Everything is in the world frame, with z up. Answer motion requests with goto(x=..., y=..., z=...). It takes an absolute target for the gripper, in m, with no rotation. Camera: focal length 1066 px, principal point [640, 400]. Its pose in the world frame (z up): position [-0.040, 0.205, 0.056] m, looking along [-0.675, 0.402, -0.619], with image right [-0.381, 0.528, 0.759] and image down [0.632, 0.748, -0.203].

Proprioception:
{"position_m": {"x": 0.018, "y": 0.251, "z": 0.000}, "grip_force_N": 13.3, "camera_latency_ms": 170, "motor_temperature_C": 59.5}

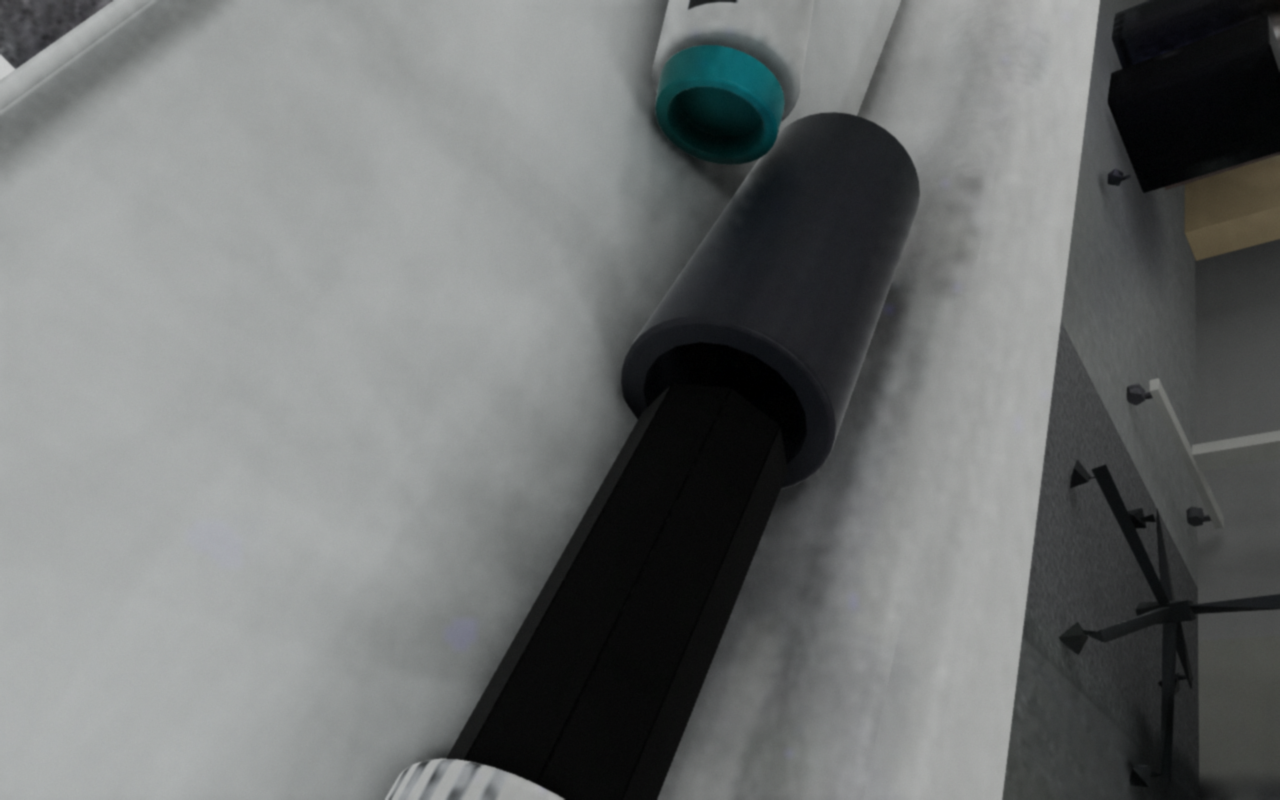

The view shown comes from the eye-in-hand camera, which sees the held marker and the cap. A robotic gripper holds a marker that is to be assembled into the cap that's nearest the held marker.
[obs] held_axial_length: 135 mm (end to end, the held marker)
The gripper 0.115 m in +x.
goto(x=0.133, y=0.251, z=0.000)

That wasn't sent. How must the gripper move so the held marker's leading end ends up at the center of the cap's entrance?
goto(x=0.015, y=0.250, z=0.001)
